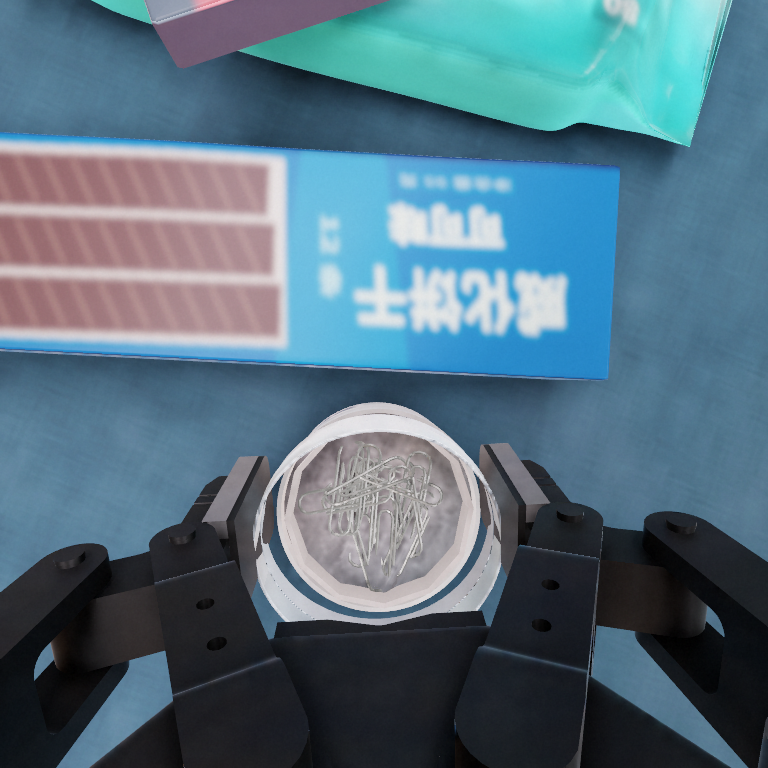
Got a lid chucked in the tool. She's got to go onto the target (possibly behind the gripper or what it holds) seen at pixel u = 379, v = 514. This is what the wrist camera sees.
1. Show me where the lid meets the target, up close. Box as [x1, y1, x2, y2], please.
[200, 290, 560, 650]
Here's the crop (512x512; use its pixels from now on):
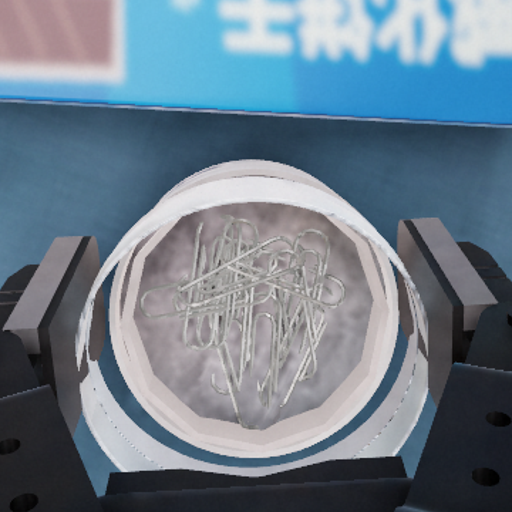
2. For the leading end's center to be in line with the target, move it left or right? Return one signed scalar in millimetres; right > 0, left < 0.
0.8
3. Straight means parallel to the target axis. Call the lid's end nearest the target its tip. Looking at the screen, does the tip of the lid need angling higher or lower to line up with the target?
Lower
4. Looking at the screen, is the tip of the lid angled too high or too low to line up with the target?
Too high
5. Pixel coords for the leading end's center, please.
(252, 329)
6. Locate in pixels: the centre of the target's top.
(255, 318)
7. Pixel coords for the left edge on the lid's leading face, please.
(91, 330)
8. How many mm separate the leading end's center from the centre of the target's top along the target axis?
Hard to tell from nearly end-on: roughly 0 to 11 mm. A side view would help.
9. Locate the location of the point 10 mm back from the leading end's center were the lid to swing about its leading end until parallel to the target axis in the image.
(253, 344)
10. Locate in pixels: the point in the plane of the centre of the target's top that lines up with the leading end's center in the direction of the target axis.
(251, 318)
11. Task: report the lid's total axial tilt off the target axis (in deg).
13.3
